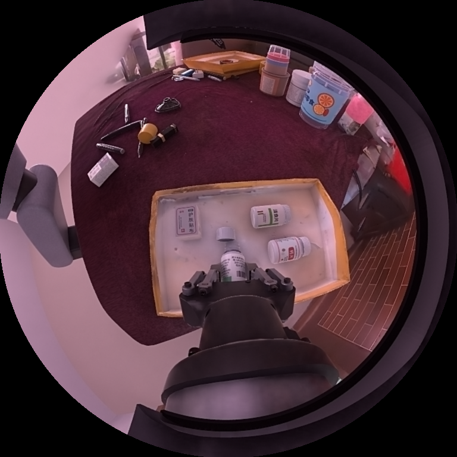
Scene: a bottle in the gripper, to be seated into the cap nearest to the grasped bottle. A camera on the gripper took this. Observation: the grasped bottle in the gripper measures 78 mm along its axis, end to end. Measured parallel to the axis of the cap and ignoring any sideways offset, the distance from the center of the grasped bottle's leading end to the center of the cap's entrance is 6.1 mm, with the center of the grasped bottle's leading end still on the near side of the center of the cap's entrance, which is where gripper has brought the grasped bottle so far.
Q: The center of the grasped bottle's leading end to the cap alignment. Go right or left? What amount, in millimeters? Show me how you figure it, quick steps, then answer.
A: Leading end at [232, 244], cap at [225, 240]
Gap along the axis ≈ 6.1 mm
Pushed straight in, it lands at [231, 240]
Its miss has a component of 5.9 px right
Scale that way ≈ 0.66 px/mm
Offset = 5.9 / 0.66 = 8.9 mm
So: Left, 8.9 mm
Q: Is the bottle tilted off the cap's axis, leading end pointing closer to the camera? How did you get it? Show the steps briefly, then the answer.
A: If it were straight, the bottle would be seen about 82° from end-on
It's seen about 58° from end-on
Its tail end leans 82 - 58 = 24° closer to the camera, so its leading end points farther from the camera
So: No
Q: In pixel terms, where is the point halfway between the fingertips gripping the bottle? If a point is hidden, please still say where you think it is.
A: [232, 263]
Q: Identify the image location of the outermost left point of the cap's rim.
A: [217, 240]
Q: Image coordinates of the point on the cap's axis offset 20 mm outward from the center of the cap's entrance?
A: [226, 253]
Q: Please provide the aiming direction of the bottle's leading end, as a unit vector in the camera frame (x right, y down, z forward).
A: [-0.03, -0.79, 0.61]
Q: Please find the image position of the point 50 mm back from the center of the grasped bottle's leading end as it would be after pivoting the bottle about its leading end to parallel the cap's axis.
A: [233, 277]
